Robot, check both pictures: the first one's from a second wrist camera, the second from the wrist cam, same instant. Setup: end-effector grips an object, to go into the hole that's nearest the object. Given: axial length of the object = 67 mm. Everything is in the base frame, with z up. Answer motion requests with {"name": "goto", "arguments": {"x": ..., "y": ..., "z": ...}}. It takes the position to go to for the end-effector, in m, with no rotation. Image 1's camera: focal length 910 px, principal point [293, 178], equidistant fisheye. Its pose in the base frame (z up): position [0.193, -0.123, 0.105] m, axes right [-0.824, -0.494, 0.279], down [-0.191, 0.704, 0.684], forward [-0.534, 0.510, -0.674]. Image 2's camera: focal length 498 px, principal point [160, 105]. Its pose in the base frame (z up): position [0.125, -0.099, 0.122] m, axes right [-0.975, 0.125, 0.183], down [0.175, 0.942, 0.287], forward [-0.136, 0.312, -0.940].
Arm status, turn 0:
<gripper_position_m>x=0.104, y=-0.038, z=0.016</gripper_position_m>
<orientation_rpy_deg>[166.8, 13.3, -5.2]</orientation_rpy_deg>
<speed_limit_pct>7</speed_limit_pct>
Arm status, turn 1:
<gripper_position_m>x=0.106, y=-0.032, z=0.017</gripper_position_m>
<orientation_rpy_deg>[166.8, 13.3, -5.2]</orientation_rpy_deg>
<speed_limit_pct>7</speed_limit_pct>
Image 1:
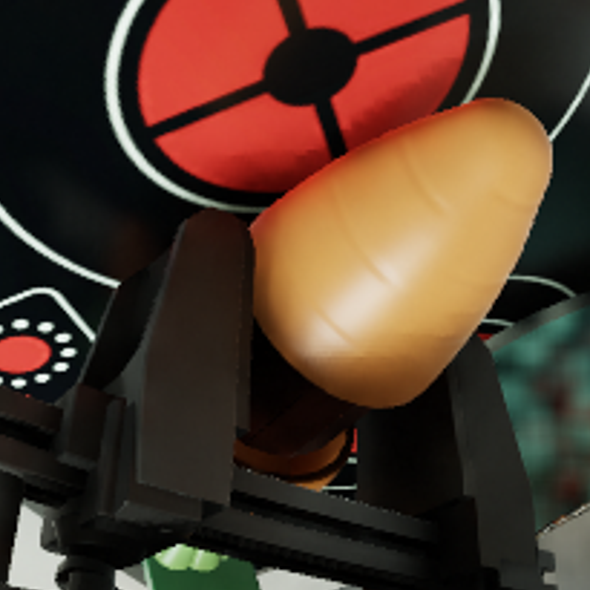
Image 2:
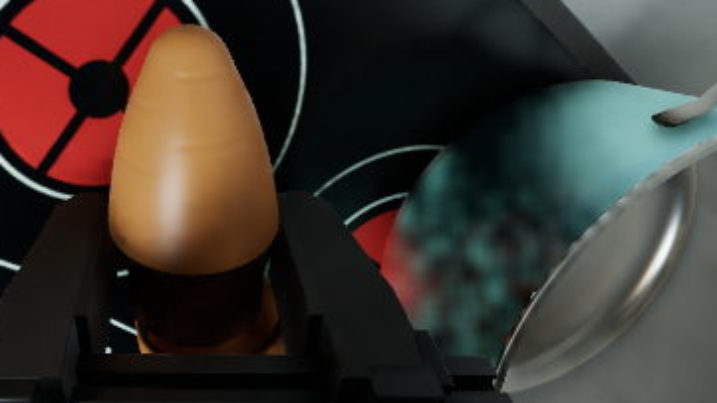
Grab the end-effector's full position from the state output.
x=0.106, y=-0.032, z=0.017
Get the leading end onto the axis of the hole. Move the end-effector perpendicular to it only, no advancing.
{"name": "goto", "arguments": {"x": 0.103, "y": -0.032, "z": 0.017}}
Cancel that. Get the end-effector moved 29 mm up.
{"name": "goto", "arguments": {"x": 0.106, "y": -0.032, "z": 0.046}}
